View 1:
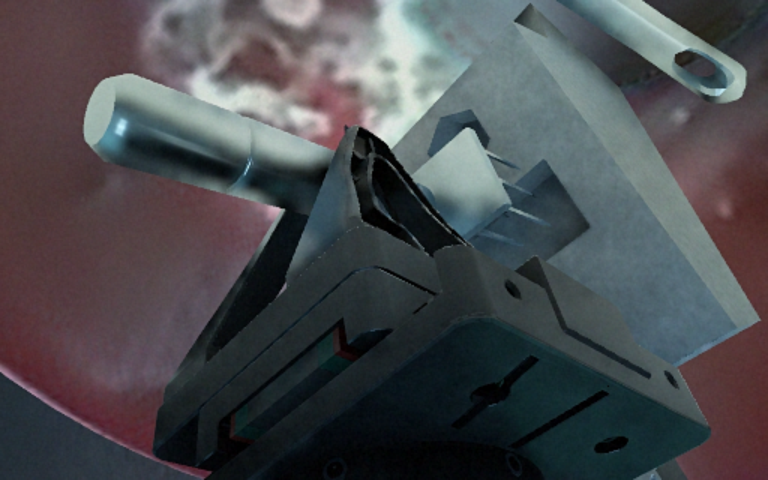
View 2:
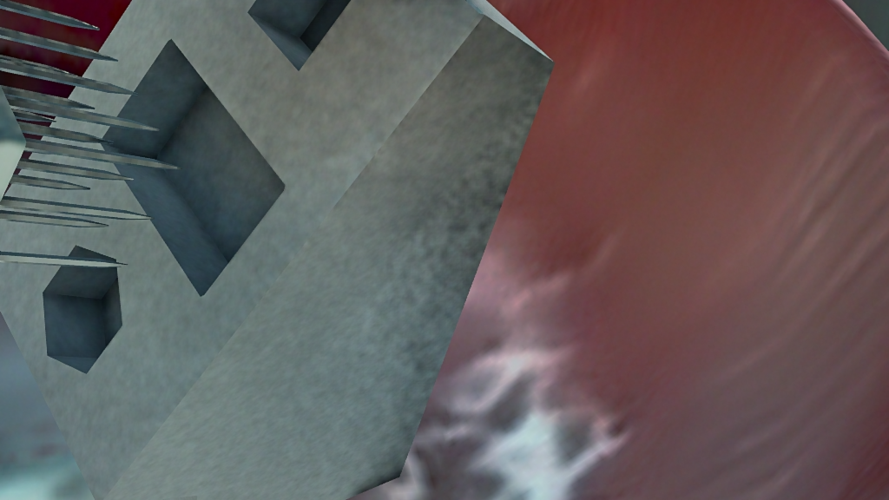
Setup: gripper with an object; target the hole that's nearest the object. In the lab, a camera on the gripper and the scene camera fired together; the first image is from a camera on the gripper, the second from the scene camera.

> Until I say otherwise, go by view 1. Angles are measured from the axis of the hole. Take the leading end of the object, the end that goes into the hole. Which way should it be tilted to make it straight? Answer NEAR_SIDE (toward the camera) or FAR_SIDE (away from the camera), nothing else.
FAR_SIDE

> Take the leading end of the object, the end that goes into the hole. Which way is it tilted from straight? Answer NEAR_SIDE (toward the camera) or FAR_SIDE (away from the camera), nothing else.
NEAR_SIDE

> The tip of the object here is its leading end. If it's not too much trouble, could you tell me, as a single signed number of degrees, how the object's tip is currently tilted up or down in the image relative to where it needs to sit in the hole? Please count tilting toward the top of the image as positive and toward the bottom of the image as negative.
-10°
